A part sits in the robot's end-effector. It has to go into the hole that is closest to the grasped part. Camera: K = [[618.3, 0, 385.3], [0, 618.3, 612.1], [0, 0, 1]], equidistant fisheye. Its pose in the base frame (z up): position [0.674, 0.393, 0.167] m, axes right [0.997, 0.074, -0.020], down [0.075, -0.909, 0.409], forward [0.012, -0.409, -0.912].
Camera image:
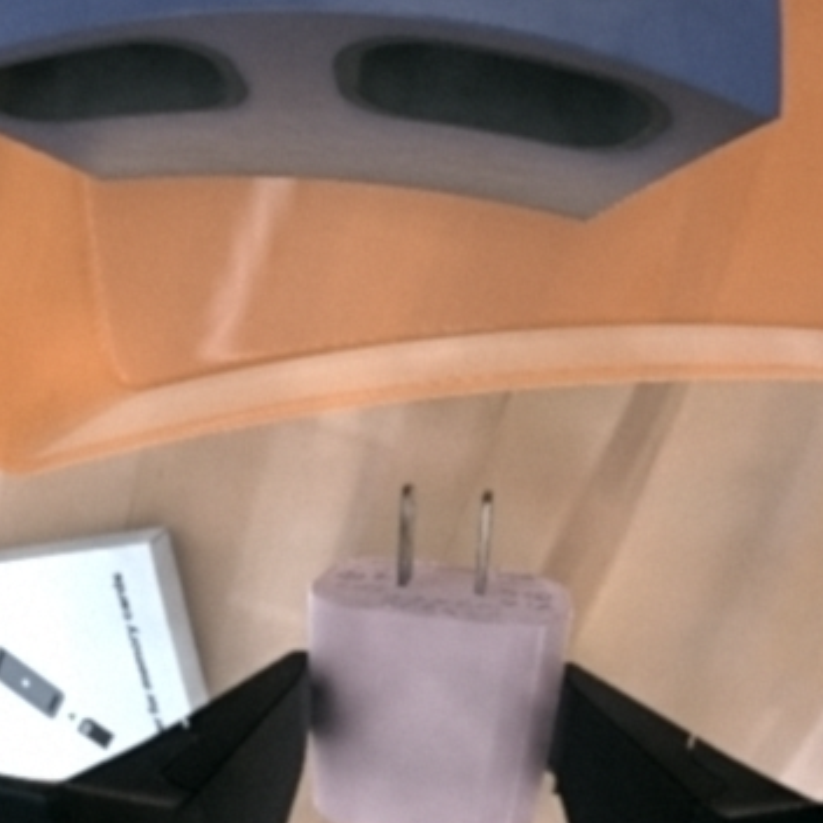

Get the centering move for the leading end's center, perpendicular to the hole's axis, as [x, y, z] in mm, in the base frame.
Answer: [-0.8, 0.0, 0.2]

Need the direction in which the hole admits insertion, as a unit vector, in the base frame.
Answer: [0.05, 1.00, 0.00]

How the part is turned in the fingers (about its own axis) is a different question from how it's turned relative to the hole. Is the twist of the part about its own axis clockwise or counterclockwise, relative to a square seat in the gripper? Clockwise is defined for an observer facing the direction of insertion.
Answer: counterclockwise

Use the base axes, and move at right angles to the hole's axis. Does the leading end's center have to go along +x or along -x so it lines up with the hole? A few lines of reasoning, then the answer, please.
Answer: Move right ≈ -0.7 mm, along [0.99, -0.05, 0.11]
Move farther from the camera ≈ -0.3 mm, along [0.11, -0.01, -0.99]
x: -0.7 × 0.99 + -0.3 × 0.11 = -0.7 mm
So: -x

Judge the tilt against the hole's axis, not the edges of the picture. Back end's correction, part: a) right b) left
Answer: b

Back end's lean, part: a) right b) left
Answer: a

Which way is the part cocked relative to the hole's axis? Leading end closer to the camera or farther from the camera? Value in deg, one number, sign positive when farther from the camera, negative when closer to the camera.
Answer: 3

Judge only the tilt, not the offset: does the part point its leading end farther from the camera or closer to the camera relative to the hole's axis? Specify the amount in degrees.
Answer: 3 deg farther

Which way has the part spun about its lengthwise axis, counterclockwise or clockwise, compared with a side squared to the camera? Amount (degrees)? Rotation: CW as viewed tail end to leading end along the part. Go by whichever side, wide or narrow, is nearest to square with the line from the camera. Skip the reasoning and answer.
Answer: 6 deg counterclockwise
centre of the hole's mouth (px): (500, 98)
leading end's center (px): (448, 486)
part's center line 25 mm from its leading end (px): (439, 632)
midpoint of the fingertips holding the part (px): (432, 691)
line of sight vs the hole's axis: 65 deg
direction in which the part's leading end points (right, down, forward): [0.04, -0.94, -0.35]
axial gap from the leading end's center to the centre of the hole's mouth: 64.1 mm
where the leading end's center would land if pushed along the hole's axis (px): (505, 99)
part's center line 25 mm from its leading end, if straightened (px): (425, 627)
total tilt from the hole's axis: 7 deg
